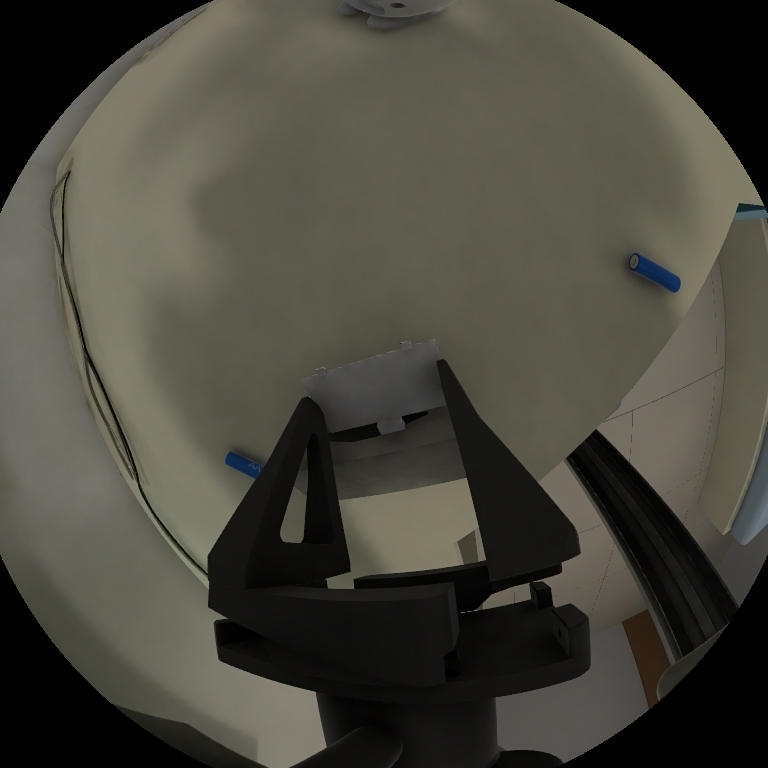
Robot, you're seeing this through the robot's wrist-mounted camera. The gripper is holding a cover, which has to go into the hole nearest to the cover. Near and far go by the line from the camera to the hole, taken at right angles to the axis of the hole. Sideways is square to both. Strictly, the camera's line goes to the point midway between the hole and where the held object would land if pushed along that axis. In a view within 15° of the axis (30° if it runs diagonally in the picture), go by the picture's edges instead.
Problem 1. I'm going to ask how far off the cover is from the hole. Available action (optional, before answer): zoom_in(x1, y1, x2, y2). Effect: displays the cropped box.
zoom_in(230, 230, 550, 550)
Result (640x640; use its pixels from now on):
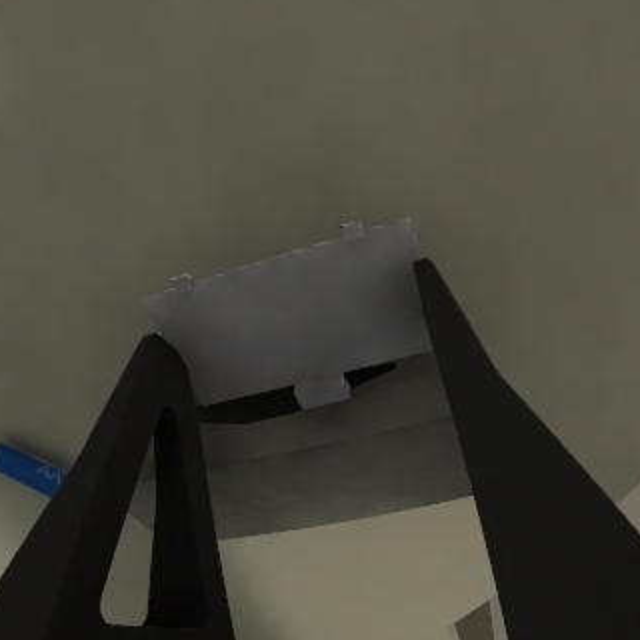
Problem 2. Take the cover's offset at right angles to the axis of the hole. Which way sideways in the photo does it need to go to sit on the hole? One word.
left
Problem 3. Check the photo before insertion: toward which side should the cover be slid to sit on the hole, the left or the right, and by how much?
The left, 11.7 mm
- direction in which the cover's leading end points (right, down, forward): [0.34, 0.80, 0.49]
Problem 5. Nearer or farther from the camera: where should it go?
farther
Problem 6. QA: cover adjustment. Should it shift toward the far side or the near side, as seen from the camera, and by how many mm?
Far side, 12.6 mm
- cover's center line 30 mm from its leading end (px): [277, 288]
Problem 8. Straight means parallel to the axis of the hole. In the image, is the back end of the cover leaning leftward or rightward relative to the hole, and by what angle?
Rightward, 4°
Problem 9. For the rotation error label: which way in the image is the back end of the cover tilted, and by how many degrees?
Right, 4°
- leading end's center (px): [326, 397]
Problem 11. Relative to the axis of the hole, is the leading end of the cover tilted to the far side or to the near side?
near side
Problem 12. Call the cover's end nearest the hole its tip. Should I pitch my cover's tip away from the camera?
Yes.
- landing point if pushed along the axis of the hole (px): [332, 408]
